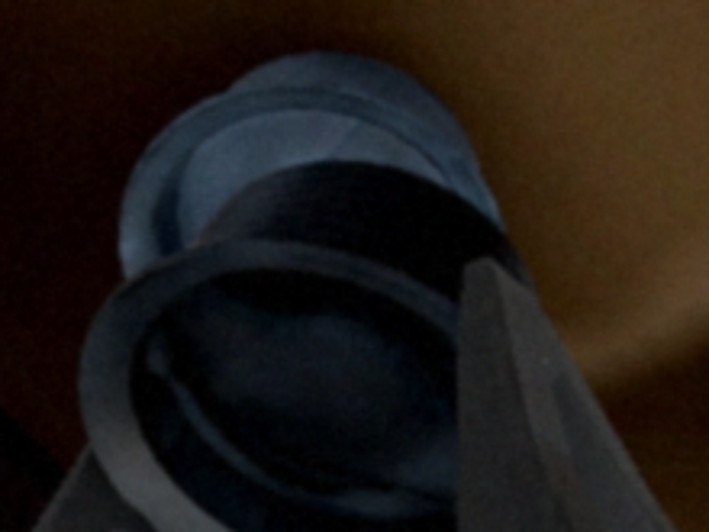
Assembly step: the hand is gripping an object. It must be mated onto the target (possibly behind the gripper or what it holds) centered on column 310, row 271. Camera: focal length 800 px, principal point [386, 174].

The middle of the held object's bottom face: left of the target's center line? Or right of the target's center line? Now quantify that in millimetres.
12.5 mm right

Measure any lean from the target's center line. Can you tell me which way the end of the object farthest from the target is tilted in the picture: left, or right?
Left

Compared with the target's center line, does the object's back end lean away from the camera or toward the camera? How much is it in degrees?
4.7° away

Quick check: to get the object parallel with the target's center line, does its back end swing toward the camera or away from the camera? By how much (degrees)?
4.7° toward

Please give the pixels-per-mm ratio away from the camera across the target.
4.3

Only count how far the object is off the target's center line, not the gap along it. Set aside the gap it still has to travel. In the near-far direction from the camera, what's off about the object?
It's too far from the camera.

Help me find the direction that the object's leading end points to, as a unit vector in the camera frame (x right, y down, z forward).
[0.22, -0.46, 0.86]

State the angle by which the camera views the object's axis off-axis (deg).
40.5

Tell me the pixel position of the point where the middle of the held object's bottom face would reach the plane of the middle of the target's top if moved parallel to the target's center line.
[369, 297]

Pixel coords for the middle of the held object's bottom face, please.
[366, 312]
